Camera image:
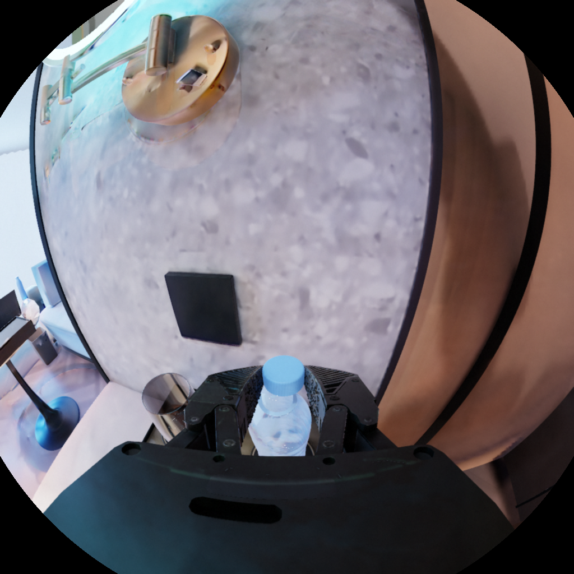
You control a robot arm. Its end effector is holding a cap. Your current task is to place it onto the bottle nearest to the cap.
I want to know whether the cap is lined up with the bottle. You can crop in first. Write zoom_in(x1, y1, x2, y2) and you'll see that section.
zoom_in(230, 330, 330, 430)
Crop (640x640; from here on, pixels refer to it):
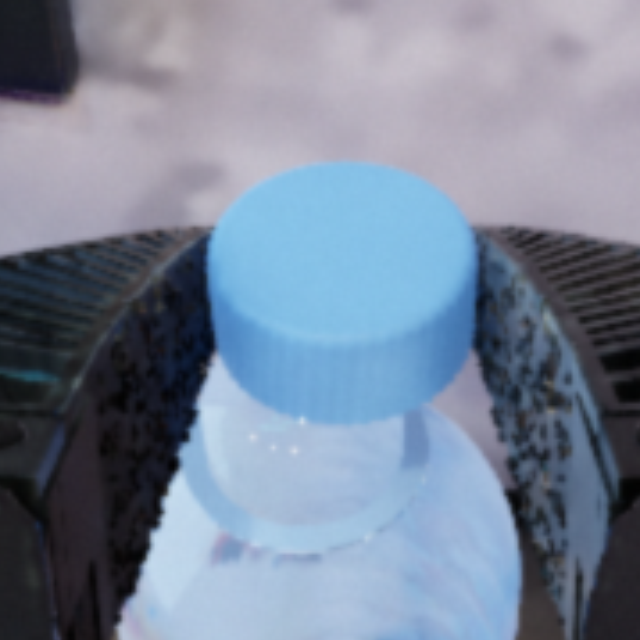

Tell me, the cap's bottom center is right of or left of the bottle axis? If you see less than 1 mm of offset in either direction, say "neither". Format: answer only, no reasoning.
Right

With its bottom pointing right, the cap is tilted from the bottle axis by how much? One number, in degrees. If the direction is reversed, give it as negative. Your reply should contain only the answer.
0

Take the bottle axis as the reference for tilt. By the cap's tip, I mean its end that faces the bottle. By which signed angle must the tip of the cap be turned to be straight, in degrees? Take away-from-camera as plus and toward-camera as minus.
+4°

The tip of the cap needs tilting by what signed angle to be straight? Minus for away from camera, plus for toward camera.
-4°

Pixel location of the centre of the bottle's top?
[301, 400]

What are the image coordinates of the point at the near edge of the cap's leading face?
[352, 426]

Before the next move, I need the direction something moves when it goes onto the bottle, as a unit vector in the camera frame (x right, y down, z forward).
[0.01, 0.89, 0.46]

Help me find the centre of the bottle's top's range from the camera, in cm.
18.7 cm

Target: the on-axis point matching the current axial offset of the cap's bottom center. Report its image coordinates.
[295, 328]

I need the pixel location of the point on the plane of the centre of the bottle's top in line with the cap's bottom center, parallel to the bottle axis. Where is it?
[347, 398]

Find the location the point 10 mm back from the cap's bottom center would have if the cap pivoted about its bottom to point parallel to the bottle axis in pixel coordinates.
[342, 272]
